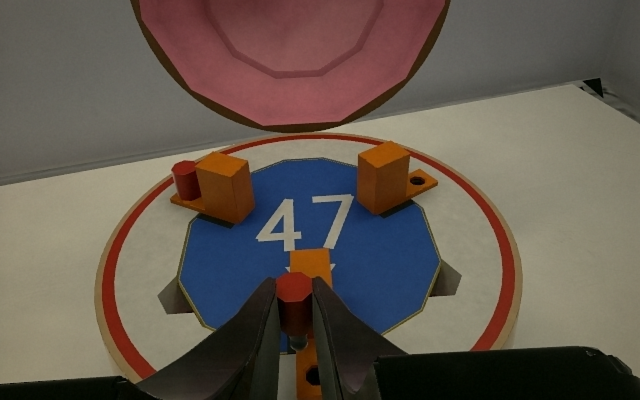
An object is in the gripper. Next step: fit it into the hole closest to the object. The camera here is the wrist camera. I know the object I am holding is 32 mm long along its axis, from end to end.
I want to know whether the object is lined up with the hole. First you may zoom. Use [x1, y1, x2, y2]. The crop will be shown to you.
[220, 250, 370, 400]
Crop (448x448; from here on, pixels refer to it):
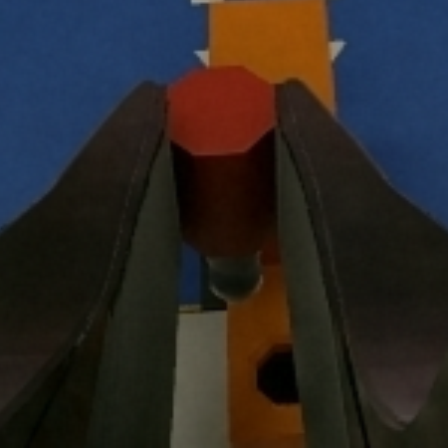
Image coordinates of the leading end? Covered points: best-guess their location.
(237, 296)
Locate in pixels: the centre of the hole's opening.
(288, 370)
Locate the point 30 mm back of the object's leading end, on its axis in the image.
(219, 118)
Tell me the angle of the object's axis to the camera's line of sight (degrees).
35.4°
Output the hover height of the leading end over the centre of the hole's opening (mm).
5.8 mm
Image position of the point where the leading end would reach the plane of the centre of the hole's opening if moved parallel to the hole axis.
(240, 325)
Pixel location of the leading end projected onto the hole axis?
(286, 341)
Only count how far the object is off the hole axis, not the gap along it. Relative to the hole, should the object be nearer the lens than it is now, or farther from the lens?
Nearer
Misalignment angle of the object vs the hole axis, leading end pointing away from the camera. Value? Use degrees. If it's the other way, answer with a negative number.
-1.3
